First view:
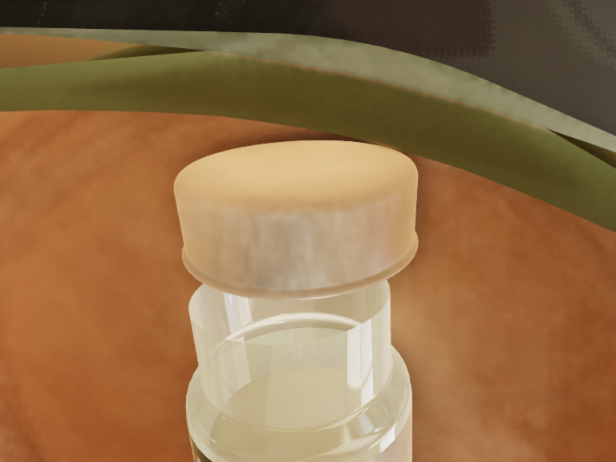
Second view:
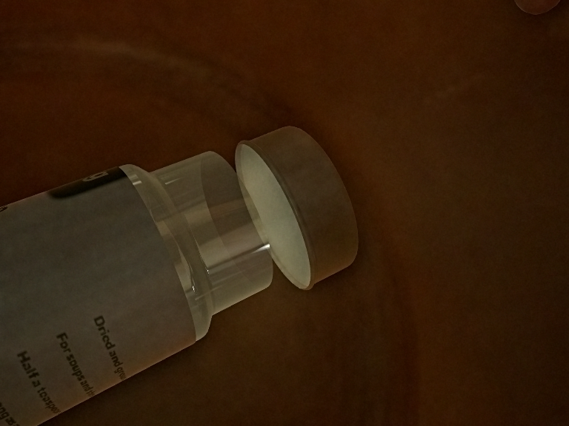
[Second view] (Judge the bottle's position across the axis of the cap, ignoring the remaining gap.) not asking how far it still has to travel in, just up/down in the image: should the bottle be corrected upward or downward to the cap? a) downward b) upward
a
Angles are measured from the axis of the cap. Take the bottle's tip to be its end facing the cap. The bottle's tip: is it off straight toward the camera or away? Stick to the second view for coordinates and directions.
Away, by 6°.
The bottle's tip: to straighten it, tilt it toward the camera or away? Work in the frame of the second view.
Toward, by 6°.
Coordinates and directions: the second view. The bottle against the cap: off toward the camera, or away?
toward the camera
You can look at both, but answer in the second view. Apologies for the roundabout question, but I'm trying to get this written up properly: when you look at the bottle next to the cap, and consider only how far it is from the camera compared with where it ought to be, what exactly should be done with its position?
Move it farther from the camera
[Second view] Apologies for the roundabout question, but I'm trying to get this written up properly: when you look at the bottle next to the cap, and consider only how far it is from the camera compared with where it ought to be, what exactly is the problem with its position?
It's too close to the camera
